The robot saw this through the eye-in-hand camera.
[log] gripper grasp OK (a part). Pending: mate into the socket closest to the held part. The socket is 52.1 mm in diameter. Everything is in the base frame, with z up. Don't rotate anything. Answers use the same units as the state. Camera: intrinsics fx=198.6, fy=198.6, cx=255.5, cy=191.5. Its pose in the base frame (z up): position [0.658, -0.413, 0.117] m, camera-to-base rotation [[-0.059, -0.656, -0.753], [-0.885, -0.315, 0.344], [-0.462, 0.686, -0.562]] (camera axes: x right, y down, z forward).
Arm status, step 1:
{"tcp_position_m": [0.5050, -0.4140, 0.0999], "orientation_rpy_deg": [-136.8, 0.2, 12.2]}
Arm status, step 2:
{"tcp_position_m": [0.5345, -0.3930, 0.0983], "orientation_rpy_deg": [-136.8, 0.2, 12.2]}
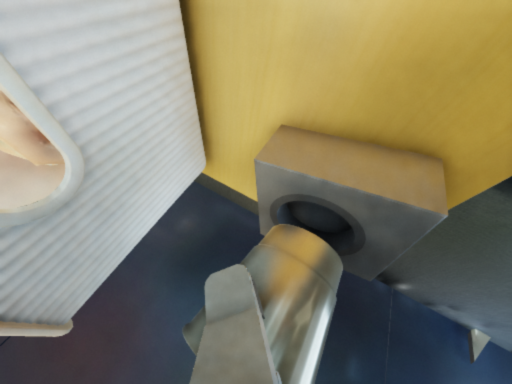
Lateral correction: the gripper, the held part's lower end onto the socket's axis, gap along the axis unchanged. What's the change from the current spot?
[-0.0001, 0.0001, 0.0000]
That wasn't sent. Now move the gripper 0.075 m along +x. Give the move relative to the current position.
[0.0750, 0.0000, 0.0000]
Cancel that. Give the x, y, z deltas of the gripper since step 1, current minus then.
[0.0295, 0.0210, -0.0016]
